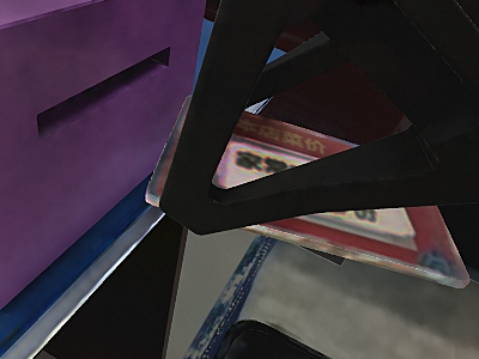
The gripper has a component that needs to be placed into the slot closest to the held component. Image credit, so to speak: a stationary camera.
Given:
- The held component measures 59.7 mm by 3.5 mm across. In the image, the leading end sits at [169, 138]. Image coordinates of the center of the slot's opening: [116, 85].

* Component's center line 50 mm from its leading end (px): [316, 181]
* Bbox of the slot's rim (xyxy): [36, 45, 170, 141]
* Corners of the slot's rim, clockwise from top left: [36, 115], [170, 45], [168, 66], [39, 141]
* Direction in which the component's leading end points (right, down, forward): [-0.96, -0.27, -0.09]
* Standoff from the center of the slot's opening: 21.4 mm
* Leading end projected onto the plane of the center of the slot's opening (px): [112, 113]
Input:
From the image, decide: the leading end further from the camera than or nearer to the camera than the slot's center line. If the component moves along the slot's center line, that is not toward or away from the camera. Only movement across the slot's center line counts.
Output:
Further
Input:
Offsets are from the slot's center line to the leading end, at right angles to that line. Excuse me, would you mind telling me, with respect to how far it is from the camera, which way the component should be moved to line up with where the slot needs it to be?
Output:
Nearer the camera
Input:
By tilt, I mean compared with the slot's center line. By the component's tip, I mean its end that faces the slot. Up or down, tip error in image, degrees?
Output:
Down 7.3°
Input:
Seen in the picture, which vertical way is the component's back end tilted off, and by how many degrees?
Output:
Up, 7.3°
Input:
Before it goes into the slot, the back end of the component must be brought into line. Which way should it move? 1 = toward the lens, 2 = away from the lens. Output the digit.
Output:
1
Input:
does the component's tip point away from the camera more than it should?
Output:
no
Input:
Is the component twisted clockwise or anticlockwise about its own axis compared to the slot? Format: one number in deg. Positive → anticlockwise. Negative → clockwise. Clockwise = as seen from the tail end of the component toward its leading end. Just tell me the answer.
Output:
-1.9
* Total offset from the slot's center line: 9.7 mm
